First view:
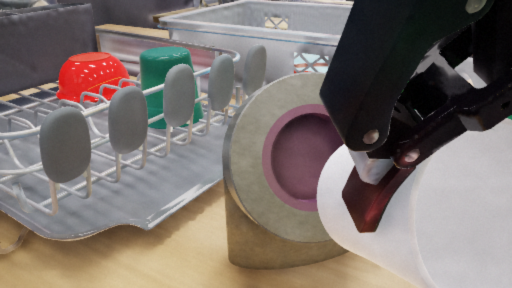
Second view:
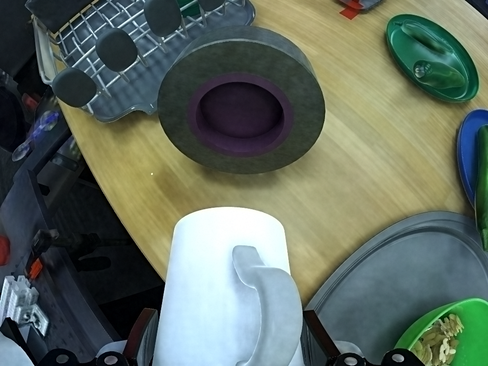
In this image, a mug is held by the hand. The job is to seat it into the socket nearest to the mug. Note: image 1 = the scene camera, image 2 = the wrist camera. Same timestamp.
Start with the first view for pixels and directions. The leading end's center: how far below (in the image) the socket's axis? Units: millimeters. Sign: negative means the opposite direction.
17.0
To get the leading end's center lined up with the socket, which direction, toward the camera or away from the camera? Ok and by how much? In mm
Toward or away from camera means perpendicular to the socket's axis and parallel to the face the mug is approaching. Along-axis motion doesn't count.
toward, 3.3 mm
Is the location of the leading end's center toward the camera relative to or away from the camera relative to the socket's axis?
away
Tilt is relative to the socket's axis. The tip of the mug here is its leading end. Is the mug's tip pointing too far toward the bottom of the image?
Yes
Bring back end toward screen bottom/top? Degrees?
Toward screen bottom, 2.0°
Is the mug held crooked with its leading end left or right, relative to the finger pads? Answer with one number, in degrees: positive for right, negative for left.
0.0
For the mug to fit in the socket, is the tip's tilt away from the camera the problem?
No
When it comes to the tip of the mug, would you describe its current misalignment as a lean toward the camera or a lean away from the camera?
Toward
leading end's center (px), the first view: (368,194)
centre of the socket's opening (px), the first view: (314,157)
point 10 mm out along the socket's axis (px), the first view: (319,158)
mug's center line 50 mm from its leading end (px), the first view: (432,205)
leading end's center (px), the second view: (229,235)
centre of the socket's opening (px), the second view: (239,120)
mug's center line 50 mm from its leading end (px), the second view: (229,323)
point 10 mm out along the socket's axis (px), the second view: (238,129)
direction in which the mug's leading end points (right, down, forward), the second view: [-0.02, -0.78, 0.62]
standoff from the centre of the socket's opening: 83.0 mm
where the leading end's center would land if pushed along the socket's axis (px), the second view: (239,138)
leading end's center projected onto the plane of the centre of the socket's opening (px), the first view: (314,181)
